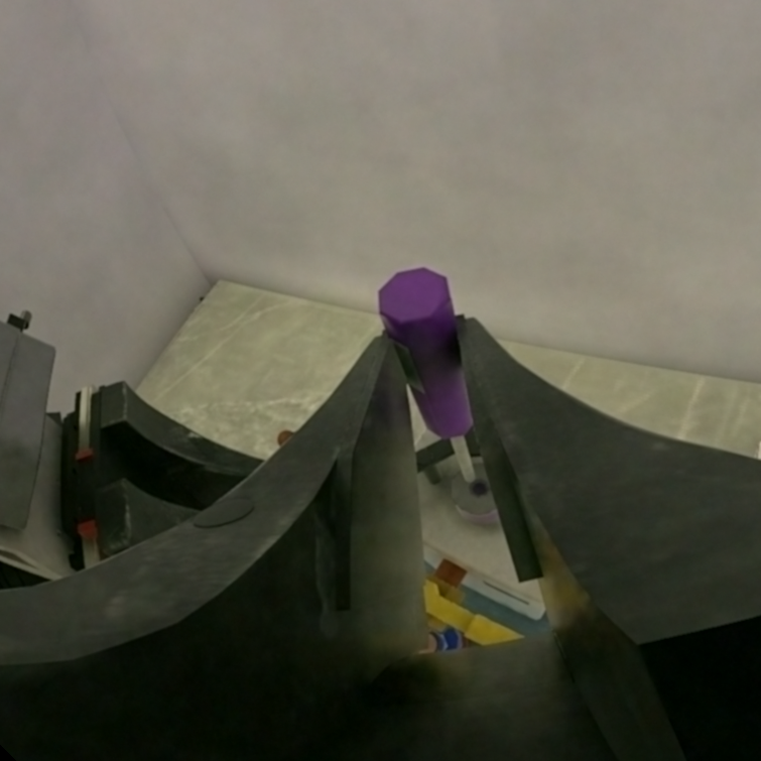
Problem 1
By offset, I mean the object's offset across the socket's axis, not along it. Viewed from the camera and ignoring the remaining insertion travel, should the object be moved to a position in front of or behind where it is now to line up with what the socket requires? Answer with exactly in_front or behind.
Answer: in_front
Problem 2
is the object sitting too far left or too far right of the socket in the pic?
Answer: too far left
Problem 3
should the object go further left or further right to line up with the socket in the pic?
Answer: further right
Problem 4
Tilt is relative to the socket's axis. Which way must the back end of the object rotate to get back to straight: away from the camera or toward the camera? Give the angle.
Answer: Away from the camera, 3°
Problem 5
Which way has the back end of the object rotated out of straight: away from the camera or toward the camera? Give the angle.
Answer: Toward the camera, 3°
